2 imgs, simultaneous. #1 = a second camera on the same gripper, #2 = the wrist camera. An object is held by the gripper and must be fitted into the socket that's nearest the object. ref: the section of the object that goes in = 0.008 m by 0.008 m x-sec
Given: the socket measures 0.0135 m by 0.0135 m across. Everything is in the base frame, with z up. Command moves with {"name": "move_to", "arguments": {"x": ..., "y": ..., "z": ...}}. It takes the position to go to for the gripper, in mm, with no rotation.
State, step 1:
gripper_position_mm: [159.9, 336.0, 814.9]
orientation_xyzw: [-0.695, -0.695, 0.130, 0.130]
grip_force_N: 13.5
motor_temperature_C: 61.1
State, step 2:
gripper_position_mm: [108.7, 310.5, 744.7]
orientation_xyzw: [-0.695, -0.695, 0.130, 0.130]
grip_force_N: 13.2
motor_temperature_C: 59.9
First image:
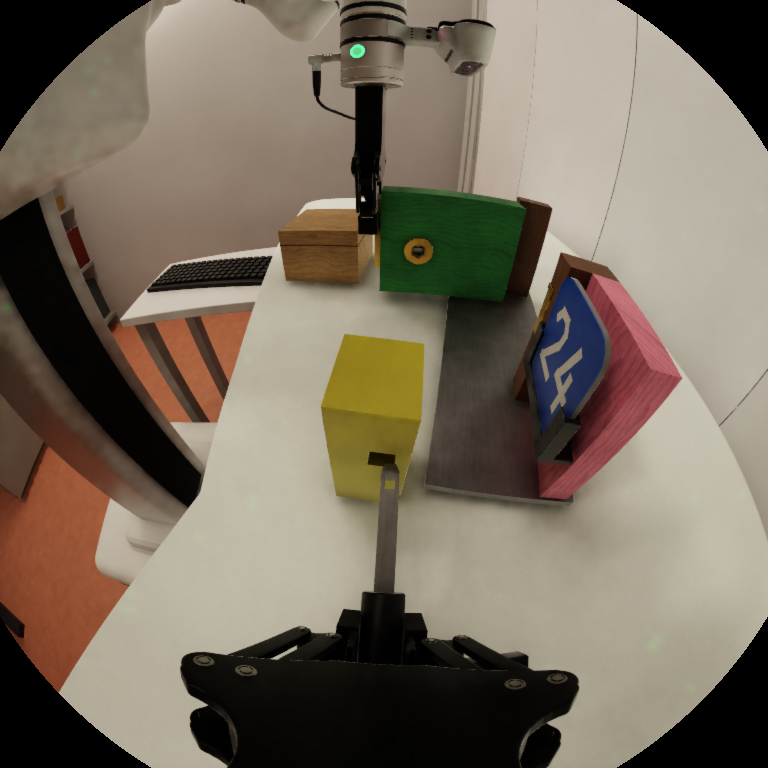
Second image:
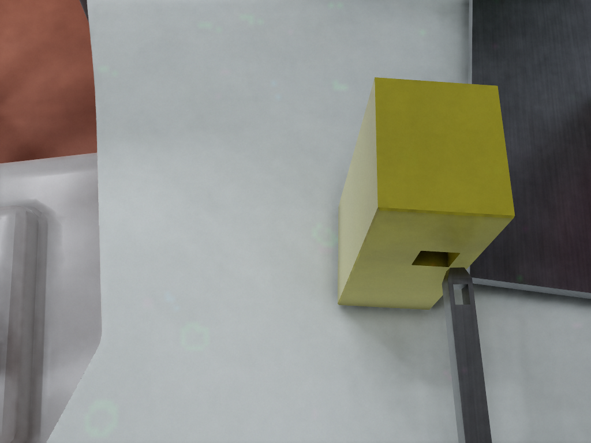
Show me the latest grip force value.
13.2 N

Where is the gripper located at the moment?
[108.7, 310.5, 744.7]
